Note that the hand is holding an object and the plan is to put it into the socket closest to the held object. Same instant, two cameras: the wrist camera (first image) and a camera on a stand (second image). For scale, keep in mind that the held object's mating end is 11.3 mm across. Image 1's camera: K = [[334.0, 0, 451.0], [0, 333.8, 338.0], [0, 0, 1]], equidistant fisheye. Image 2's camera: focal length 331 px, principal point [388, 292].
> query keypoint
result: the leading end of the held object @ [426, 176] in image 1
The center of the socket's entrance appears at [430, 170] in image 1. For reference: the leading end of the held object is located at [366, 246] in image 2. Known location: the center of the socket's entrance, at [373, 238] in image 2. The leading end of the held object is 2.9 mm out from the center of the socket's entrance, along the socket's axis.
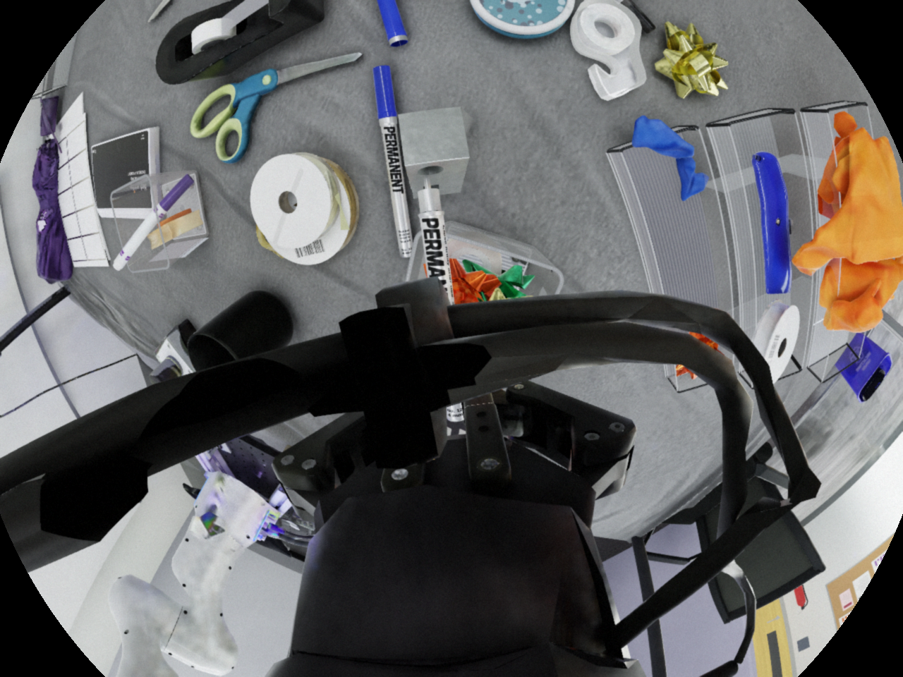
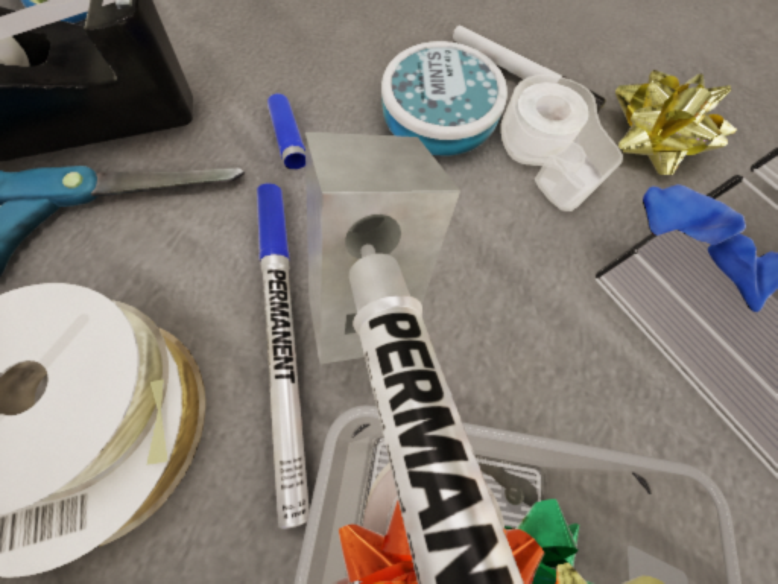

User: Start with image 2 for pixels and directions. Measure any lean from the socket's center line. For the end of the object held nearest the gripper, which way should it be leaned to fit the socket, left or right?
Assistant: right
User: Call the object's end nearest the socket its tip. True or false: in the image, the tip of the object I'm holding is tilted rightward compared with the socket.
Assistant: True
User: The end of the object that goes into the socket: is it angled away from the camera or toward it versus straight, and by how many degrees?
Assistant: Toward the camera, 3°
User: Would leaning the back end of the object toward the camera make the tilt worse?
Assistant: No
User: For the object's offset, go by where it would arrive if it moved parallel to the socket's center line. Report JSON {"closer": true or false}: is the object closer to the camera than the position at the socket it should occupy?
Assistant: {"closer": true}
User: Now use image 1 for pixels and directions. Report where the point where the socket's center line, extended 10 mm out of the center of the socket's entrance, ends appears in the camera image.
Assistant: [433, 187]
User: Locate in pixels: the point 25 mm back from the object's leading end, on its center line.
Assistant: [432, 220]
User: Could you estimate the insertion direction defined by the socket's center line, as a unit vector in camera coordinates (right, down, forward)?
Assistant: [-0.14, -0.98, -0.16]
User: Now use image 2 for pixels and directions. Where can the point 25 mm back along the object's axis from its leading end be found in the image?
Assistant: [393, 334]
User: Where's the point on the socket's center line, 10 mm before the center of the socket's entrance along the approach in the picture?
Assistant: [384, 266]
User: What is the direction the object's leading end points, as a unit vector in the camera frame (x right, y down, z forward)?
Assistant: [-0.25, -0.76, 0.60]
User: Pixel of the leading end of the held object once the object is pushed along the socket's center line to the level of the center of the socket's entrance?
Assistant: [363, 238]
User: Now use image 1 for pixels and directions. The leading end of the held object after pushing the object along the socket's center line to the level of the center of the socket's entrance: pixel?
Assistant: [425, 171]
